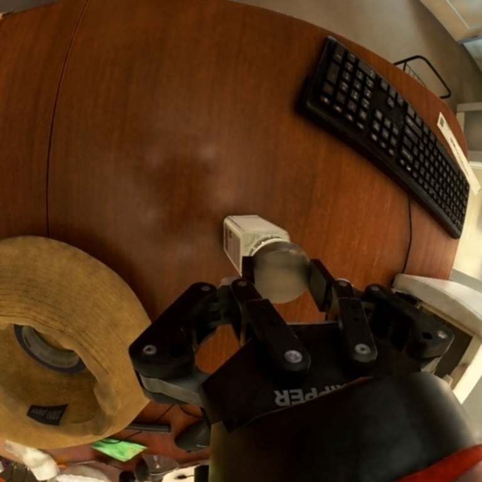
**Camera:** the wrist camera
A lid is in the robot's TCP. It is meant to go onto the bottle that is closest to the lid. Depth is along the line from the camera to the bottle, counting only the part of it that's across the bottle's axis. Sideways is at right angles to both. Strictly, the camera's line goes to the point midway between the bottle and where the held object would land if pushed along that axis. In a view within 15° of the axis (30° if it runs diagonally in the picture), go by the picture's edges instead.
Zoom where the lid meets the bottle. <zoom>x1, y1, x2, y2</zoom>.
<zoom>230, 220, 330, 320</zoom>
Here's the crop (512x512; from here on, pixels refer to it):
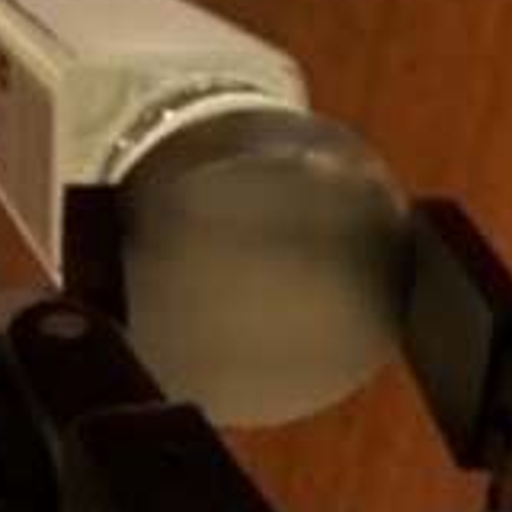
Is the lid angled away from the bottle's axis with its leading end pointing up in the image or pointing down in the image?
up
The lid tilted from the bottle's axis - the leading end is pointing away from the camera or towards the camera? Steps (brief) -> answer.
Leading end at [250, 254]
10 mm back along its center line: [261, 289]
If it were straight, that would be at [278, 281]
The difference has a component of 6.0 px towards the camera
At about 6.24 px/mm, that's 6.0 / 6.24 = 1.0 mm
Its back end leans asin(1.0 / 10) = 6° that way, so its leading end points away from the camera
Answer: away
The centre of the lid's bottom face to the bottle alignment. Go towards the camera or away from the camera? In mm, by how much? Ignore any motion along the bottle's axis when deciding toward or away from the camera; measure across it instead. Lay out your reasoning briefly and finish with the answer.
Leading end at [250, 254], bottle at [242, 233]
Gap along the axis ≈ 6.8 mm
Pushed straight on, it lands at [232, 237]
Its miss has a component of 5.4 px towards the camera
Scale that way ≈ 5.91 px/mm
Offset = 5.4 / 5.91 = 0.9 mm
Answer: 0.9 mm away
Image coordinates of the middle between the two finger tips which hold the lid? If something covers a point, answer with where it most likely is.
[250, 253]
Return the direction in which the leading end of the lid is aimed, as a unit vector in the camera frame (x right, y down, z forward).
[-0.01, -0.36, 0.93]
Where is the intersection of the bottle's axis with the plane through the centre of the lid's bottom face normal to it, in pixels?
[261, 250]
